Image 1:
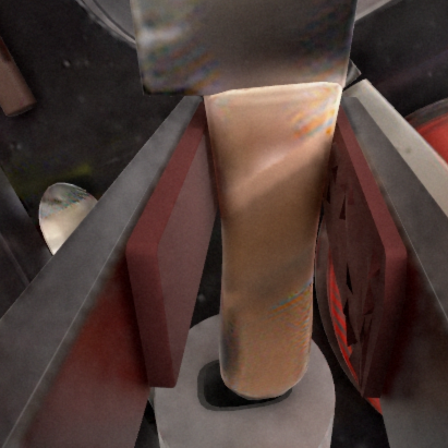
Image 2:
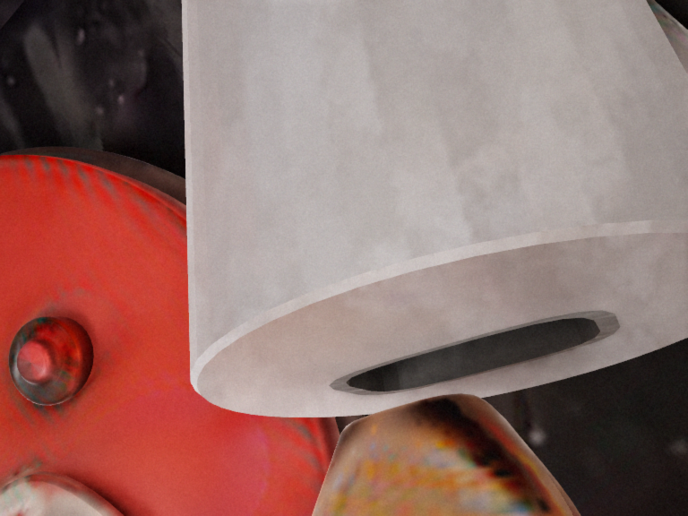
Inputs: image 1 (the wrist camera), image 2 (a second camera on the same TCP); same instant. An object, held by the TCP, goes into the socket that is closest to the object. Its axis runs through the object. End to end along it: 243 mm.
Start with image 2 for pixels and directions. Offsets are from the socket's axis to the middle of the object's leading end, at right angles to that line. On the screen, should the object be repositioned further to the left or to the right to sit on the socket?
It should be repositioned further to the right.
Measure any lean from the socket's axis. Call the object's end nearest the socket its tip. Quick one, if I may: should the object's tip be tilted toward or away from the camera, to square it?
Toward
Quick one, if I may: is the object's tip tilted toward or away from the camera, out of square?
Away
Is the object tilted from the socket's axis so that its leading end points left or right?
Right
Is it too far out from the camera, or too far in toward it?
Too far in toward the camera, 2 mm.
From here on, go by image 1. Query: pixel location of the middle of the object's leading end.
[262, 377]
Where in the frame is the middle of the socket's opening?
[244, 380]
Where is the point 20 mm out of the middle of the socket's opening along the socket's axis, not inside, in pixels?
[243, 339]
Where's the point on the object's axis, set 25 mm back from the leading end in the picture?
[263, 342]
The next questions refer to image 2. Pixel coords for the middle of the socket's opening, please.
[468, 360]
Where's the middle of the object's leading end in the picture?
[420, 418]
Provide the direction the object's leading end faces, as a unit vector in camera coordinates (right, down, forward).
[-0.05, -0.78, 0.62]
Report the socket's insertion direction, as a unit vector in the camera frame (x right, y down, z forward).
[-0.14, -0.89, 0.42]
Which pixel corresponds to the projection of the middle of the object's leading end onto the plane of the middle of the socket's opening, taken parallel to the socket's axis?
[410, 368]
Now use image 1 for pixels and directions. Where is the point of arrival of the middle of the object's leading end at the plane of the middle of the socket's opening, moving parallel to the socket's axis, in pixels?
[262, 388]
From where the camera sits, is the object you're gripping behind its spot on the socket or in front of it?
In front
